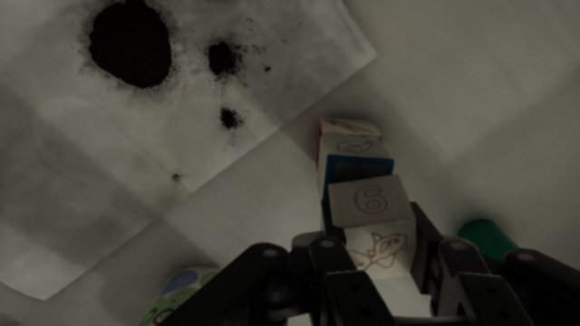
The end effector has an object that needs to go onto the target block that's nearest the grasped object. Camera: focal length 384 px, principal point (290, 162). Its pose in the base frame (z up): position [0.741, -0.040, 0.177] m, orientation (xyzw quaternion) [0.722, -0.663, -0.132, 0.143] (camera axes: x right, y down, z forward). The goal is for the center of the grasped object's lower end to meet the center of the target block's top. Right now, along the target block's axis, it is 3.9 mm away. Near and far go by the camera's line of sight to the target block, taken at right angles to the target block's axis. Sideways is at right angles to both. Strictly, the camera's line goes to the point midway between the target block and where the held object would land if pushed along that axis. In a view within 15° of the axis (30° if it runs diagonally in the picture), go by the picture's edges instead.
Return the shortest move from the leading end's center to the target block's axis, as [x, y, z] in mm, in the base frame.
[6.9, 4.2, 0.0]
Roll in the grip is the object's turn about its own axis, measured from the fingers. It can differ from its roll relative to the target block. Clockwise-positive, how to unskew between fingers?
+11.6°
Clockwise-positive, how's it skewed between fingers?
-11.6°
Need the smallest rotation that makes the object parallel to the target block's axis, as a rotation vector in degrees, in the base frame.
[0, 9, 0]
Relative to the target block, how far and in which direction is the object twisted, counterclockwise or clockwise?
It's twisted 15.1° counterclockwise.
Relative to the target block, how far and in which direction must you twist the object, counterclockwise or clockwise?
Twist it 15.1° clockwise.
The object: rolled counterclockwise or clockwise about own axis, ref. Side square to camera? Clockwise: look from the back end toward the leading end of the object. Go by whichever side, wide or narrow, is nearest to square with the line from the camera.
Clockwise
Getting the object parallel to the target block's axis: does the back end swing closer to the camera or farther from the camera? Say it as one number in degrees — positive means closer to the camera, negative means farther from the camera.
+8.2
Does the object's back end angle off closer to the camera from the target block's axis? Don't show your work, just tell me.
No
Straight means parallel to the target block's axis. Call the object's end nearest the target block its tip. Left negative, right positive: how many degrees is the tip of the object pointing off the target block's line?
3.9°
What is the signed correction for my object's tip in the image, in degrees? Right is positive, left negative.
-3.9°
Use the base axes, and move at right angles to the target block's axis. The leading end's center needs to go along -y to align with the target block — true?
No
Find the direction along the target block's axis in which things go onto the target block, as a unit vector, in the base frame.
[0.00, 0.00, -1.00]
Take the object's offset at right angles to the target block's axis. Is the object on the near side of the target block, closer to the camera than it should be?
No
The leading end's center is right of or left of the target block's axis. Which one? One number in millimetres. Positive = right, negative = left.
+0.7
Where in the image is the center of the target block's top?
(356, 186)
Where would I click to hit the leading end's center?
(365, 205)
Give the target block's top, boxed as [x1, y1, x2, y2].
[320, 154, 395, 217]
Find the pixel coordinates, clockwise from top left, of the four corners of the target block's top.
(327, 154), (395, 158), (384, 217), (320, 213)
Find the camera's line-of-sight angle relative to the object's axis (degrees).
39.0 degrees
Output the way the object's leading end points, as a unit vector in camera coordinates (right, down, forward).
[0.01, -0.52, 0.85]
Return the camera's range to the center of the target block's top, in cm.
17.6 cm
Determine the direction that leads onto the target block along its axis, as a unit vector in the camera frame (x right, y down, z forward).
[0.00, -0.38, 0.92]
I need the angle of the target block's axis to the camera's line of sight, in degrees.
27.7 degrees
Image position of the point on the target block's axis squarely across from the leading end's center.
(358, 190)
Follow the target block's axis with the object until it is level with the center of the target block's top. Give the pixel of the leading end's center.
(363, 201)
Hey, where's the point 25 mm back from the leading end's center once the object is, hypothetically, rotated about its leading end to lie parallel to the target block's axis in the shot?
(376, 236)
